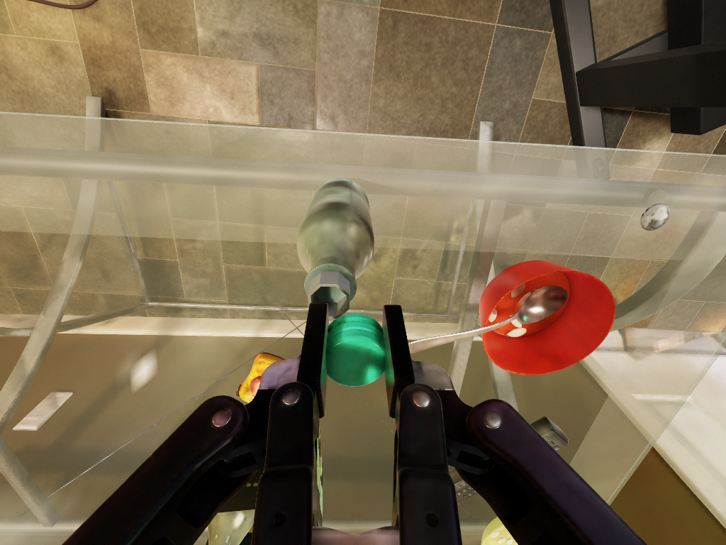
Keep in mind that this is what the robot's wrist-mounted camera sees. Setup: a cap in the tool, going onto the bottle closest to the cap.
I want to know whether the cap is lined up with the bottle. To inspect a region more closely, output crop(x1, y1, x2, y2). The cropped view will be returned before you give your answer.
crop(270, 270, 400, 400)
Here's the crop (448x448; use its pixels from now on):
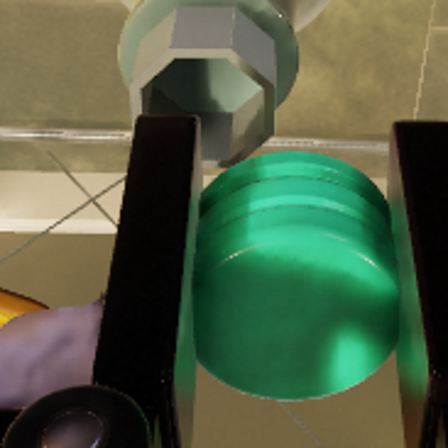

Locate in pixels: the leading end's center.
(290, 234)

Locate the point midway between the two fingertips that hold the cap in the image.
(294, 172)

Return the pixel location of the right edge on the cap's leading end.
(393, 237)

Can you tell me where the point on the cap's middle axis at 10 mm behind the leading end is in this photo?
(292, 290)

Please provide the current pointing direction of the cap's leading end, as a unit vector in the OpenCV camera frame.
[-0.05, -0.47, 0.88]

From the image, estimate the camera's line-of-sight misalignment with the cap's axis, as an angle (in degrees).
39

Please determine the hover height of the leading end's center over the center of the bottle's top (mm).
17

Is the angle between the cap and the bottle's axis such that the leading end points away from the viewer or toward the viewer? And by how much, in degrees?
0°

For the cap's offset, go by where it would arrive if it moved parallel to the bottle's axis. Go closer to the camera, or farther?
Closer.

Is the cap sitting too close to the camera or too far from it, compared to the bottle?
Too far
